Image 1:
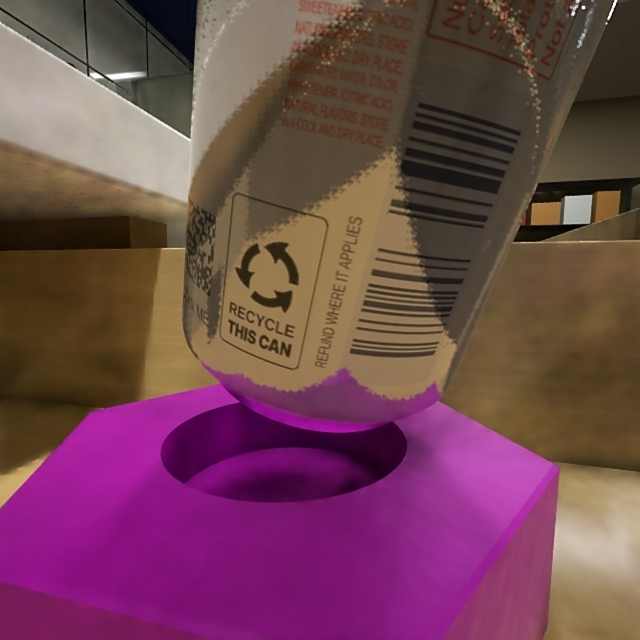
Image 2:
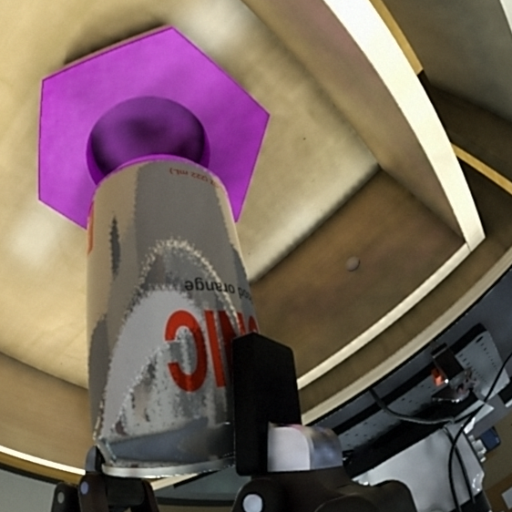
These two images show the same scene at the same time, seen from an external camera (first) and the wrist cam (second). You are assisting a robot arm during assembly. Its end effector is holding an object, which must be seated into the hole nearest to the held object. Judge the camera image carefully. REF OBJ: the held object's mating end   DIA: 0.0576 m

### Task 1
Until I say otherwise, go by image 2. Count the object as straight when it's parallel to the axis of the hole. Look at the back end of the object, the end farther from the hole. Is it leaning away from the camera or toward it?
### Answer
Away
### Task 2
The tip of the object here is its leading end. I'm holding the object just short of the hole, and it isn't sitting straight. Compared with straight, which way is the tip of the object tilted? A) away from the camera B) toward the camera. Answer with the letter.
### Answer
B
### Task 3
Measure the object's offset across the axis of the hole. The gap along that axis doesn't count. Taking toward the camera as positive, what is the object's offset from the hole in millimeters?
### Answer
-8 mm
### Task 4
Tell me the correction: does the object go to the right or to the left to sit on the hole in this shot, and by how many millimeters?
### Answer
To the left, 3 millimeters
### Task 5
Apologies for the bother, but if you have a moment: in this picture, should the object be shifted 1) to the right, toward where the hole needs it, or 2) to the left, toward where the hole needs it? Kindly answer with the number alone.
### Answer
2
